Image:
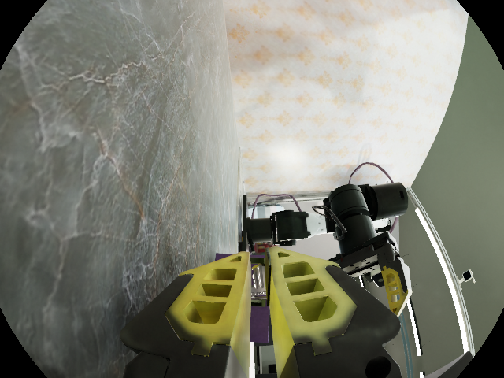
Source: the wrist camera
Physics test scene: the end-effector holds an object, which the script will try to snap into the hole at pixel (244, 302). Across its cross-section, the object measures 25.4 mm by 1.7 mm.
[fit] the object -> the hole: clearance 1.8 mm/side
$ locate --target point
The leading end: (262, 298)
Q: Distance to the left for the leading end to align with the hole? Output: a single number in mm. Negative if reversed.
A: +15
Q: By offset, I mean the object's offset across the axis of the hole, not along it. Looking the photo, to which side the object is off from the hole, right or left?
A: Right
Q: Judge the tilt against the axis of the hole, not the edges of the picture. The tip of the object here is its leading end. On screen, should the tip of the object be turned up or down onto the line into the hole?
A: up
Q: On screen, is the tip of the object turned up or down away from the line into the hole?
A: down
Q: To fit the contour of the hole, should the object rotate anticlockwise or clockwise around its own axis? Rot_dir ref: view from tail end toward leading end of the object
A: Clockwise
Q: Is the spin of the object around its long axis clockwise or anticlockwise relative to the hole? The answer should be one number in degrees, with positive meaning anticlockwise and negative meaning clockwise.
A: +6
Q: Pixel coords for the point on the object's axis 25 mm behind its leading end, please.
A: (261, 285)
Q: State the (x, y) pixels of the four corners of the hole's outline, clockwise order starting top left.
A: (228, 297), (262, 300), (261, 306), (227, 303)
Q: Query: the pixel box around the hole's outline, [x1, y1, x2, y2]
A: [227, 297, 262, 306]
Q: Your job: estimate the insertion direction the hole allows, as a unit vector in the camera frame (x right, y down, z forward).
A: [0.06, 0.66, 0.75]
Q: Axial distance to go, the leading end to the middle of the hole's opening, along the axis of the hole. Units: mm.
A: Hard to tell when looking along the axis: about 15 to 33 mm. A side view would settle it.
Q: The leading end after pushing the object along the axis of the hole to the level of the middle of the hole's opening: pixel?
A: (262, 302)
